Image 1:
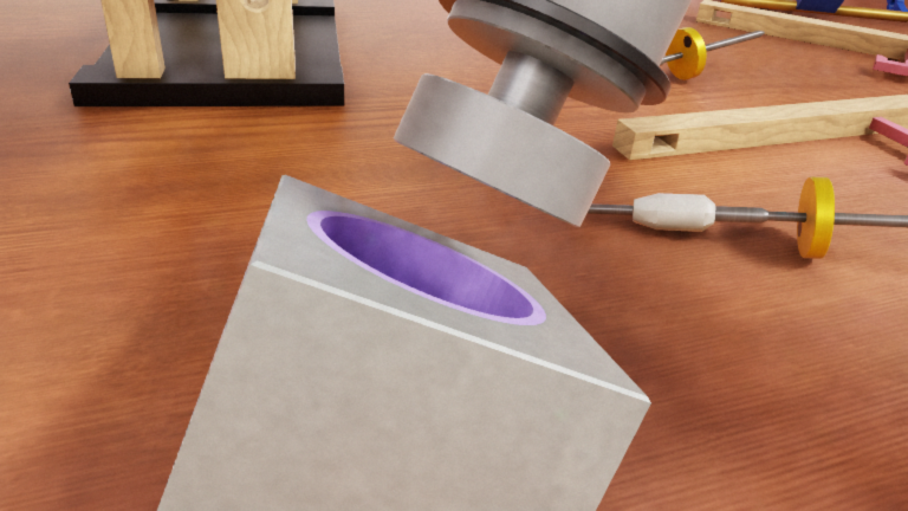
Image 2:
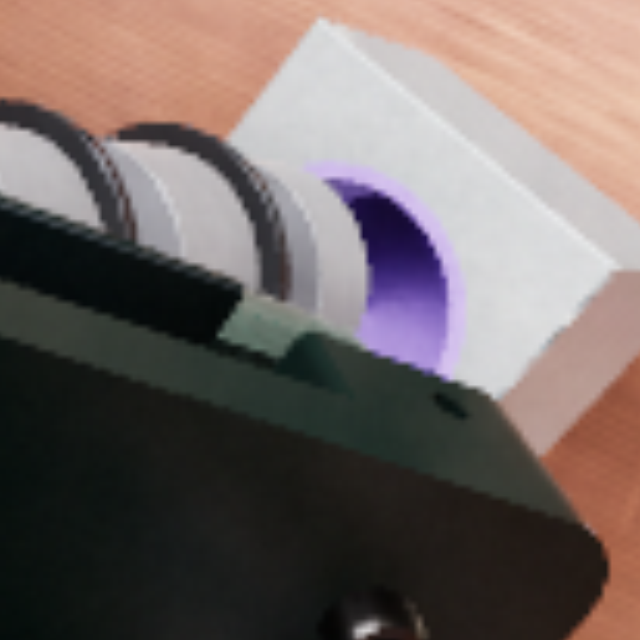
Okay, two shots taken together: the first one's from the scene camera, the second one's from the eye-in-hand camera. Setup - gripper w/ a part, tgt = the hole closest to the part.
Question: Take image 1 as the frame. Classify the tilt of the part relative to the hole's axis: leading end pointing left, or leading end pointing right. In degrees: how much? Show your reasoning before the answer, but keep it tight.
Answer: Leading end at [485, 184]
30 mm back along its center line: [559, 28]
If it were straight, that would be at [555, 24]
The difference has a component of 5.3 px right
At about 5.73 px/mm, that's 5.3 / 5.73 = 0.9 mm
Its tail end leans asin(0.9 / 30) = 2° that way, so its leading end points left
So: left, 2°

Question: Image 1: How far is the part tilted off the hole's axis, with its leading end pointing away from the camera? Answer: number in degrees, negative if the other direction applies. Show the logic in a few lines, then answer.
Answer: Leading end at [485, 184]
30 mm back along its center line: [559, 28]
If it were straight, that would be at [555, 24]
The difference has a component of 2.0 px farther from the camera
At about 0.93 px/mm, that's 2.0 / 0.93 = 2.2 mm
Its tail end leans asin(2.2 / 30) = 4° that way, so its leading end points closer to the camera
So: -4

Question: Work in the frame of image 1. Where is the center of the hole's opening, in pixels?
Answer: [428, 263]

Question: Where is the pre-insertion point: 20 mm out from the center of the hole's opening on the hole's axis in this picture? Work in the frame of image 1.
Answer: [471, 165]

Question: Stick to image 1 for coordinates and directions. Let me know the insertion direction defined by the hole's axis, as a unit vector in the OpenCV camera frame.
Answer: [-0.39, 0.90, 0.19]

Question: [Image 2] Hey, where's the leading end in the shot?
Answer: [259, 281]

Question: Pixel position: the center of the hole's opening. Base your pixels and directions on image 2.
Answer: [319, 311]

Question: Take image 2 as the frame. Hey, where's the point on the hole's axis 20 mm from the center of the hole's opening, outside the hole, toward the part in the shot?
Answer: [256, 308]

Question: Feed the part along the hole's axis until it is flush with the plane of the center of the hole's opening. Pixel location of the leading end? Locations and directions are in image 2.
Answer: [315, 285]

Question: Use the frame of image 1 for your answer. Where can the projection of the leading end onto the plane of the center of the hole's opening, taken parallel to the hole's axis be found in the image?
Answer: [446, 273]
